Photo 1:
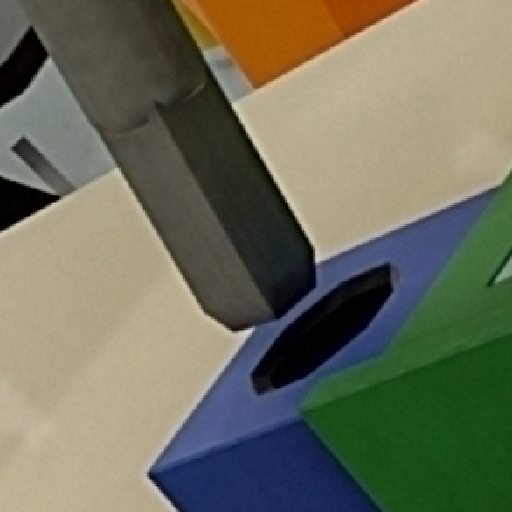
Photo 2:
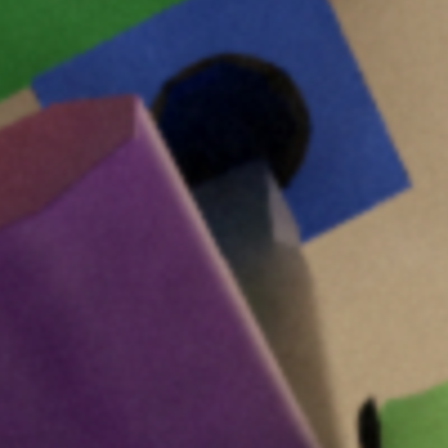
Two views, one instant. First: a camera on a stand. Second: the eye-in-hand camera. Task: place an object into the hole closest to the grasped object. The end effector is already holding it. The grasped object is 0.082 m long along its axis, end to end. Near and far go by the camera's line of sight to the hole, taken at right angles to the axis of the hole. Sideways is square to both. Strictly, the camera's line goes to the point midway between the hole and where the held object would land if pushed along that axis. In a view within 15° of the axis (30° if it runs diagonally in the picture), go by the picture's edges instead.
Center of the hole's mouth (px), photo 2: (227, 135)

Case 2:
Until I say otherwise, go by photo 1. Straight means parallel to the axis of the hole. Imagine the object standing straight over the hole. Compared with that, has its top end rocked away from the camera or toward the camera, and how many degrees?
Away from the camera, 2.9 degrees.

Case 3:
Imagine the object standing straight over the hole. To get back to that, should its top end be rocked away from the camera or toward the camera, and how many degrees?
Toward the camera, 2.9 degrees.
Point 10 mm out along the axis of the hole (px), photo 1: (250, 239)
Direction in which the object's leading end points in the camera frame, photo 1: [0.50, 0.84, 0.23]

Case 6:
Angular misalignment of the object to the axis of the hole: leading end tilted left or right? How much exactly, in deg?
Left, 9.7°
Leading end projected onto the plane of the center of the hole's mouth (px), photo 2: (235, 189)
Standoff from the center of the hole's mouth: 2.5 mm
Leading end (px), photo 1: (276, 310)
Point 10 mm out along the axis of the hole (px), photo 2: (250, 172)
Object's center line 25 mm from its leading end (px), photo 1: (128, 57)
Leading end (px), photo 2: (240, 199)
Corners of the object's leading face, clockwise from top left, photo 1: (226, 339), (272, 298), (326, 281), (280, 322)

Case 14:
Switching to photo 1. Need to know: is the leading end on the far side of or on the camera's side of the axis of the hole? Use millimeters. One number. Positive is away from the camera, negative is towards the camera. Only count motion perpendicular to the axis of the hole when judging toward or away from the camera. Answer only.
5.2
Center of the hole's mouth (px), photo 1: (324, 328)
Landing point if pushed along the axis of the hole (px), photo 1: (294, 331)
